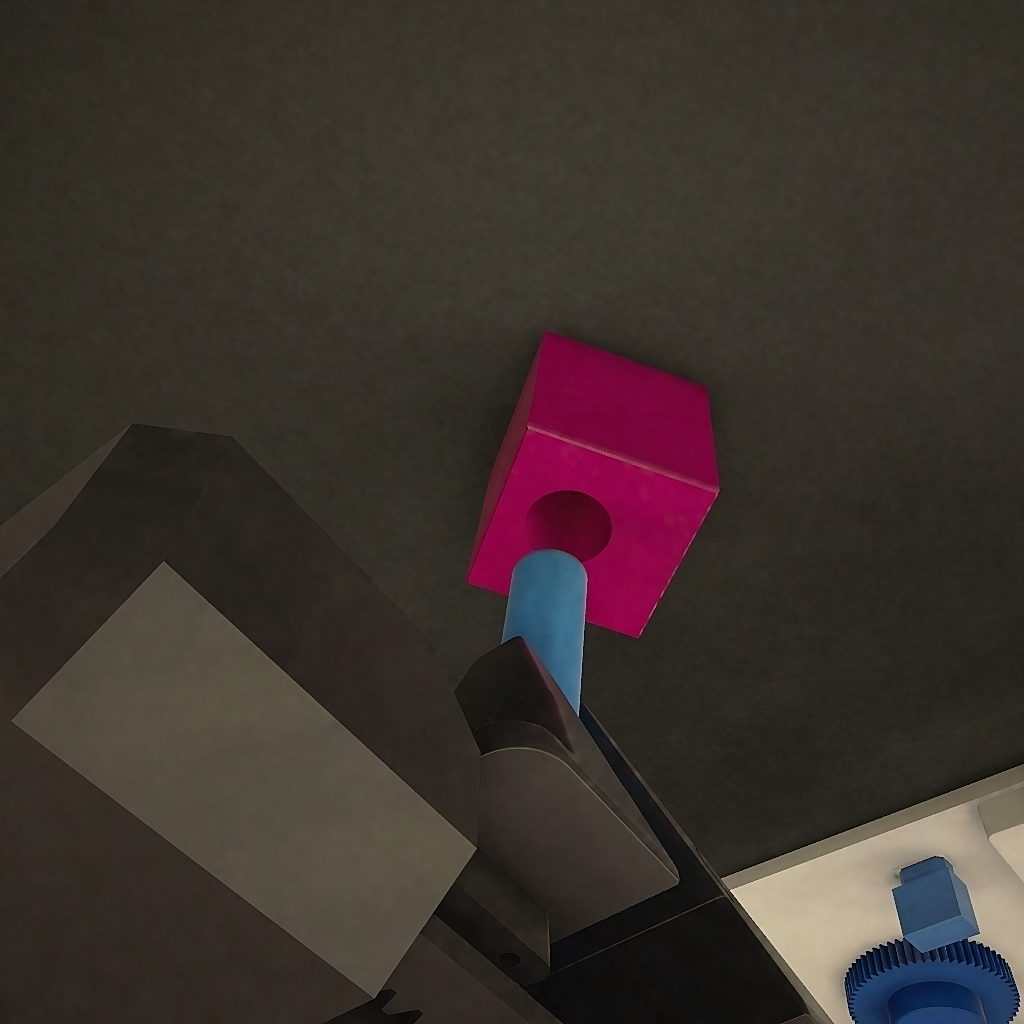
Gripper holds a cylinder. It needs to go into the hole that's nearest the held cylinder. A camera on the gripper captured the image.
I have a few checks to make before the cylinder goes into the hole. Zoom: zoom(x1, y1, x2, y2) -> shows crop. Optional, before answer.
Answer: zoom(470, 380, 780, 690)
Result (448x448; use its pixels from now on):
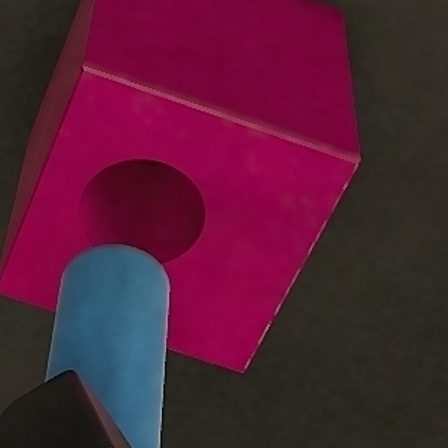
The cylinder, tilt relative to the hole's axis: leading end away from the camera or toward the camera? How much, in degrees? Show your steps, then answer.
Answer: If it were straight, the cylinder would be seen about 38° from end-on
It's seen about 39° from end-on
Its tail end leans 39 - 38 = 1° away from the camera, so its leading end points toward the camera
Answer: toward, 1°
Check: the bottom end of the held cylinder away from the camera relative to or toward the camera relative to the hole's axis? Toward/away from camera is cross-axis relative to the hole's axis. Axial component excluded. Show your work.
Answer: Leading end at (115, 285), hole at (141, 214)
Gap along the axis ≈ 22.5 mm
Pushed straight in, it lands at (125, 199)
Its miss has a component of 13.1 px toward the camera
Scale that way ≈ 5.11 px/mm
Offset = 13.1 / 5.11 = 2.6 mm
Answer: toward
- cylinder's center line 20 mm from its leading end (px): (105, 377)
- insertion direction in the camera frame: [0.10, -0.56, 0.82]
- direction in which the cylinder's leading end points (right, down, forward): [0.10, -0.58, 0.81]
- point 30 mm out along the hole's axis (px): (129, 333)
